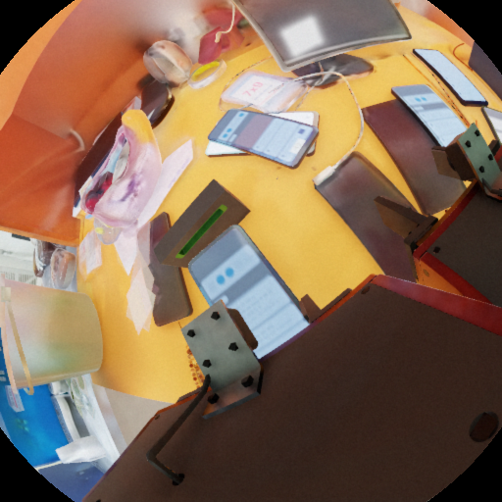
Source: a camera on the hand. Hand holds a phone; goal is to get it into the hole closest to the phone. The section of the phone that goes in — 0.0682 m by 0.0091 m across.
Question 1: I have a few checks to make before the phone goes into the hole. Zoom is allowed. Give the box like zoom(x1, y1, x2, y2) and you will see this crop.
zoom(110, 170, 380, 440)
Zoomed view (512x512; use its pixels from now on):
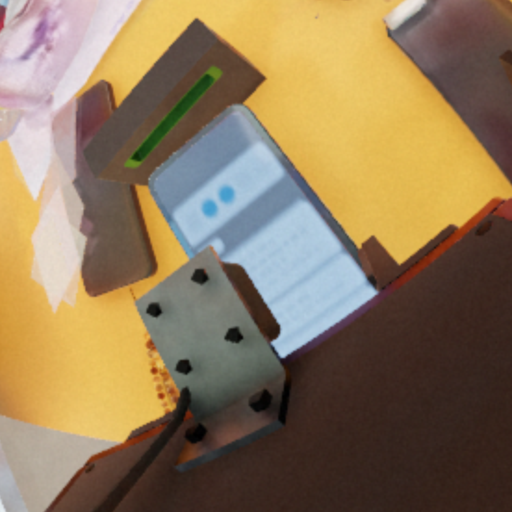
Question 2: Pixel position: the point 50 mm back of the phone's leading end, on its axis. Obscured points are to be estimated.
(245, 219)
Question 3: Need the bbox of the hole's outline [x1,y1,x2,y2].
[129, 73, 216, 161]
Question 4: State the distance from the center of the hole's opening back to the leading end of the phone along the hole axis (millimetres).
30.3 mm
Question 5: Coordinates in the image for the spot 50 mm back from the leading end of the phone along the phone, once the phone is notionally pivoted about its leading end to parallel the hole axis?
(248, 215)
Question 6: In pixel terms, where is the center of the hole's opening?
(171, 119)
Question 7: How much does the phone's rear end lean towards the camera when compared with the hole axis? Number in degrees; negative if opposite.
-2
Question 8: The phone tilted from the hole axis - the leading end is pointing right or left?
right
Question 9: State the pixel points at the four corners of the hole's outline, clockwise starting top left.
(206, 73), (216, 79), (141, 161), (129, 159)
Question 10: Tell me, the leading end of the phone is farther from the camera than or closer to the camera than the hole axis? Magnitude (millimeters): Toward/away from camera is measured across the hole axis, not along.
closer, 16.3 mm
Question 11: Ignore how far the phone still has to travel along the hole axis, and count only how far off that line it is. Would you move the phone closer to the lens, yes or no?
No
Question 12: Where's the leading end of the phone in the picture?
(192, 141)
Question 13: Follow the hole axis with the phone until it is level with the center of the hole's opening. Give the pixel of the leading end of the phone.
(165, 103)
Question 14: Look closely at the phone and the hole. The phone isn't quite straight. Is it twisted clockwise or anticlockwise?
clockwise
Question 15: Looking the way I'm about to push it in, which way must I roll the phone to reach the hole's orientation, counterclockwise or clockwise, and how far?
Counterclockwise, 6°.
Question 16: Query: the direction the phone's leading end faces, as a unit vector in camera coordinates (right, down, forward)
[-0.56, -0.75, 0.35]
